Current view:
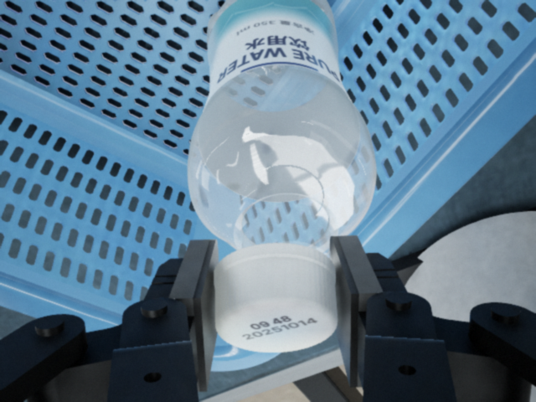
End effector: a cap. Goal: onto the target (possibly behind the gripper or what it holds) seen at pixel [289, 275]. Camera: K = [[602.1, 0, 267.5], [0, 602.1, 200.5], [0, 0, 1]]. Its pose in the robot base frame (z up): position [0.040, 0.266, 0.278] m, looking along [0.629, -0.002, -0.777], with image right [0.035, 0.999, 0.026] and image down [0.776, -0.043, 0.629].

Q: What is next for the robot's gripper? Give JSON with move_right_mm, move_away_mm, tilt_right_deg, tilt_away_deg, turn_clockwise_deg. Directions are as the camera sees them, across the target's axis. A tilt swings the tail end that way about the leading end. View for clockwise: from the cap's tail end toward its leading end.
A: {"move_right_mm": 3.7, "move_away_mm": 6.5, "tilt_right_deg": 1, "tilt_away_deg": -15, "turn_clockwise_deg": 0}

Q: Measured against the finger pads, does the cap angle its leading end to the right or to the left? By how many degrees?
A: 0°

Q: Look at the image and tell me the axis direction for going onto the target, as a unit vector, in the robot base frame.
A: [0.00, 0.00, -1.00]

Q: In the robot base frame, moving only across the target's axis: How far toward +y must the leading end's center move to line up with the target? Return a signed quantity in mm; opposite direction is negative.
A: 3.9

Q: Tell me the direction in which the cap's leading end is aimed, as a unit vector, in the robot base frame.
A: [-0.25, 0.00, -0.97]

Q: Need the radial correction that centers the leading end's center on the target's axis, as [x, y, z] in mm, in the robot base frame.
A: [6.4, 3.9, 0.0]

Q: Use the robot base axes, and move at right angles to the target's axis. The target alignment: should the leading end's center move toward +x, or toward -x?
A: +x
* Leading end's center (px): (274, 274)
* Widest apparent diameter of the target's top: 94 px
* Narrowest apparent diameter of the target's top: 66 px
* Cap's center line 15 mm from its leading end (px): (276, 330)
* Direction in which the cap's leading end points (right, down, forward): [-0.03, -0.81, 0.59]
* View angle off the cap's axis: 61°
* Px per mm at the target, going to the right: 3.8
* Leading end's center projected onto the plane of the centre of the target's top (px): (273, 258)
